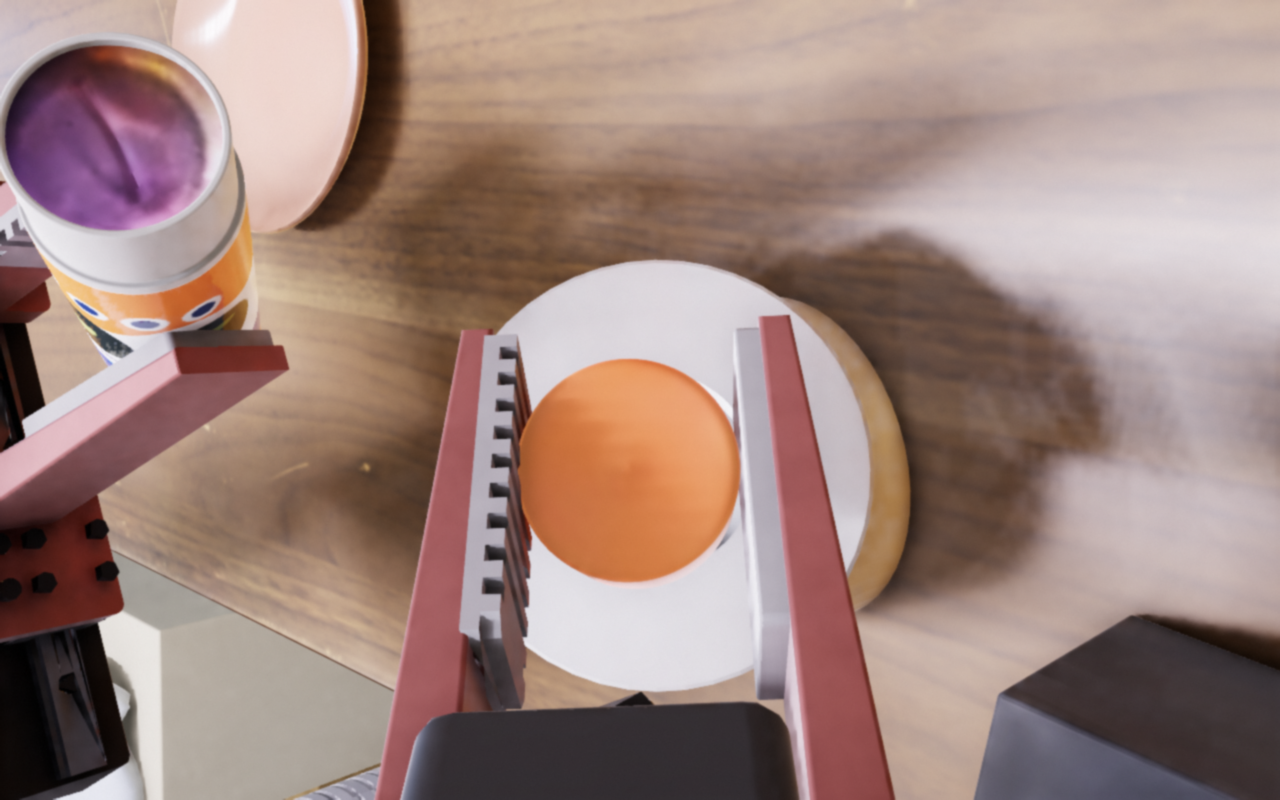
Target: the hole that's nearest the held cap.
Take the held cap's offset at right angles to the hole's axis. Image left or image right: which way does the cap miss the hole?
Image left
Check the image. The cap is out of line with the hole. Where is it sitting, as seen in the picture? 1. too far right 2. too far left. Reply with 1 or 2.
2
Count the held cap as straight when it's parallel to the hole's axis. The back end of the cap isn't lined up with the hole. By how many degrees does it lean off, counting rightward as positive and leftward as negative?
+2°
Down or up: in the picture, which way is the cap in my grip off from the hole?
down
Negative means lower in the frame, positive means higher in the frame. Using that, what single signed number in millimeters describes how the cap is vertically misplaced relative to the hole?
-4.5 mm
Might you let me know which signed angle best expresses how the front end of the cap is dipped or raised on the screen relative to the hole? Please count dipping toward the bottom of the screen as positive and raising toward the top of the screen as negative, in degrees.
+2°
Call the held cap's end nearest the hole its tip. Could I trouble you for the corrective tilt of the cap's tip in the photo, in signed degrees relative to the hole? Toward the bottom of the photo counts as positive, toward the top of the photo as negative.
-2°
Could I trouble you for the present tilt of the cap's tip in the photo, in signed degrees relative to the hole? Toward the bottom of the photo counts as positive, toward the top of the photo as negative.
+2°
